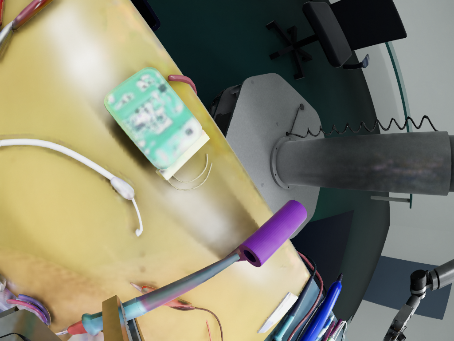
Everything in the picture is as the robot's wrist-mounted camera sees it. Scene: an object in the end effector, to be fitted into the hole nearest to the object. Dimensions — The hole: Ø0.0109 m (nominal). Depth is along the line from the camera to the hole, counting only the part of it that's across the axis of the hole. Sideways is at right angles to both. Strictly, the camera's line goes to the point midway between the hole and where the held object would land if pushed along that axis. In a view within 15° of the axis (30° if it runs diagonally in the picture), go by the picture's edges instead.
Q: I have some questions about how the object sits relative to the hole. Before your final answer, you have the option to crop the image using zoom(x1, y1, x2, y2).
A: zoom(180, 200, 280, 300)
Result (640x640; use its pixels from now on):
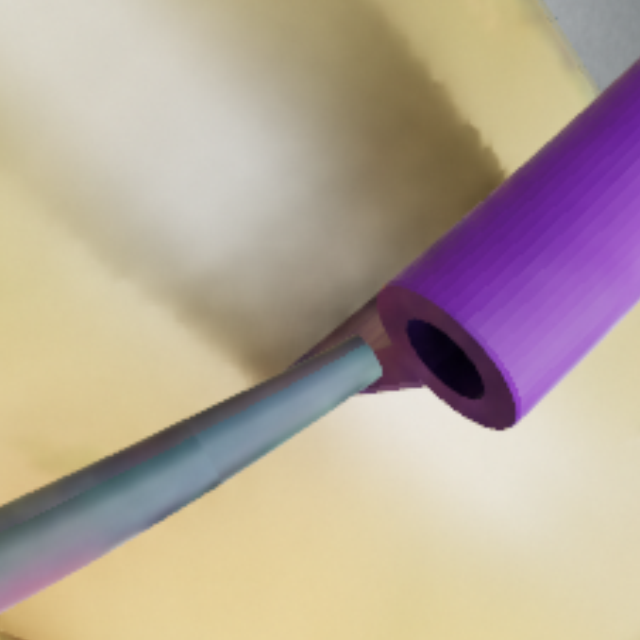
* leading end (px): [368, 355]
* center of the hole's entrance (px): [444, 359]
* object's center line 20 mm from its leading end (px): [202, 452]
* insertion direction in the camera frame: [0.74, -0.45, 0.50]
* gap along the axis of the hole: 4 mm
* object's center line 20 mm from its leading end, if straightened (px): [222, 475]
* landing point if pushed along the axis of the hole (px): [396, 331]
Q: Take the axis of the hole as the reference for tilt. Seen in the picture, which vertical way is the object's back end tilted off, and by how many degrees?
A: Up, 9.3°
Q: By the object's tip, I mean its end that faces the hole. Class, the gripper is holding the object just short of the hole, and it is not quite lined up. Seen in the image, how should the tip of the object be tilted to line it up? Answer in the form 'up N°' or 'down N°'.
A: up 9.3°
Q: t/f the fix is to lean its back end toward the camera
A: true
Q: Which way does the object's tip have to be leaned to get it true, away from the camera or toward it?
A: Away
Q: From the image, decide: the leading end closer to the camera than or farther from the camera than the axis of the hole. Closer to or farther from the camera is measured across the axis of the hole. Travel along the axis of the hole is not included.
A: farther
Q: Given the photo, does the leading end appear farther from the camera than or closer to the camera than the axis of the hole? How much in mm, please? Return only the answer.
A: 5 mm farther
